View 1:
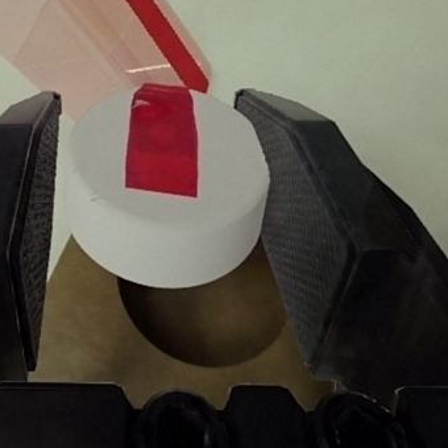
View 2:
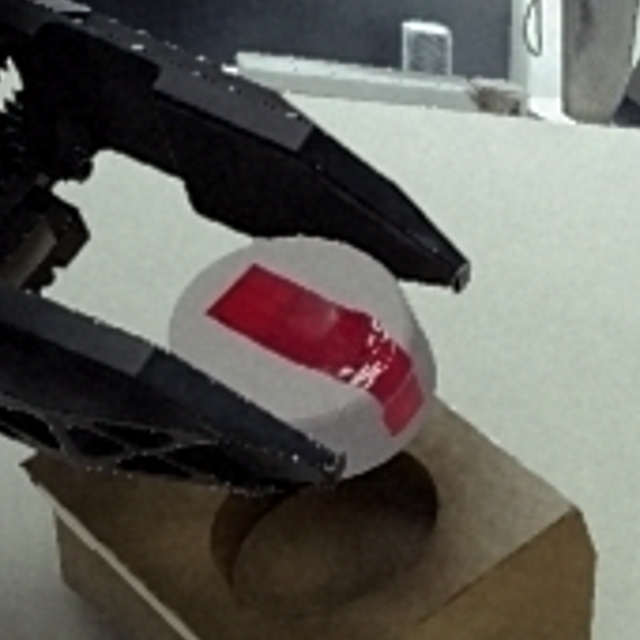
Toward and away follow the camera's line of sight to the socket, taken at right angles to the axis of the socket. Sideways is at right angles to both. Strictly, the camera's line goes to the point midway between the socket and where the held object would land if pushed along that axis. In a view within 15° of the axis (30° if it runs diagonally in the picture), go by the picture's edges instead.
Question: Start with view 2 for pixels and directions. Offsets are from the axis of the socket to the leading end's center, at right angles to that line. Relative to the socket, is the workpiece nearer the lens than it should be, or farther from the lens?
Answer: Farther
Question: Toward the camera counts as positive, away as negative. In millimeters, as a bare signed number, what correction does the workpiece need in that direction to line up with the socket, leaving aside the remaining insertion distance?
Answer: 2
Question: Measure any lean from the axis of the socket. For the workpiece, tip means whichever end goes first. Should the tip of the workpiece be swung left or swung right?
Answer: It should be swung right.
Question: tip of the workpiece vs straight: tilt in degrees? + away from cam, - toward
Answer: +12.3°
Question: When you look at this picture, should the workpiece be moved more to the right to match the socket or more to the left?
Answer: left
